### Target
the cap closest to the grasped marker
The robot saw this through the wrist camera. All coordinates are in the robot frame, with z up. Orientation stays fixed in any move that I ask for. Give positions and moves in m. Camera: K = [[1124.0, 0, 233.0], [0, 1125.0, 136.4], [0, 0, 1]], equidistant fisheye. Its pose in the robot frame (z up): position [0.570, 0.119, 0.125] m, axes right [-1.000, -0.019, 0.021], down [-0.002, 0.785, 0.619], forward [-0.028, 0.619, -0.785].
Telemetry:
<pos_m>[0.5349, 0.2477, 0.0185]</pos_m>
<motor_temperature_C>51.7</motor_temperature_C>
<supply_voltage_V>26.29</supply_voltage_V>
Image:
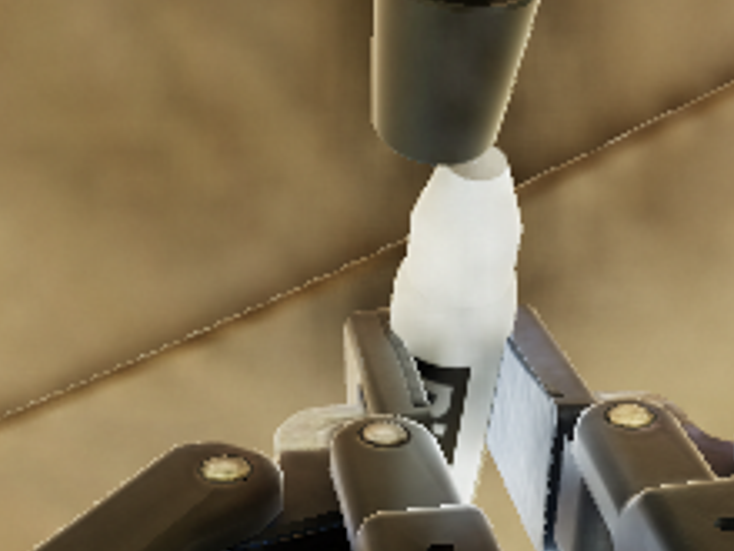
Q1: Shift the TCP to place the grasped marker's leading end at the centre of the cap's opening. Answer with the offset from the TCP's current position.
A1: [0.0055, -0.0042, -0.0017]
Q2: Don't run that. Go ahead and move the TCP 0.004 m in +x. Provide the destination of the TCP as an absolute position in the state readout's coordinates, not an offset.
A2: [0.5389, 0.2477, 0.0185]
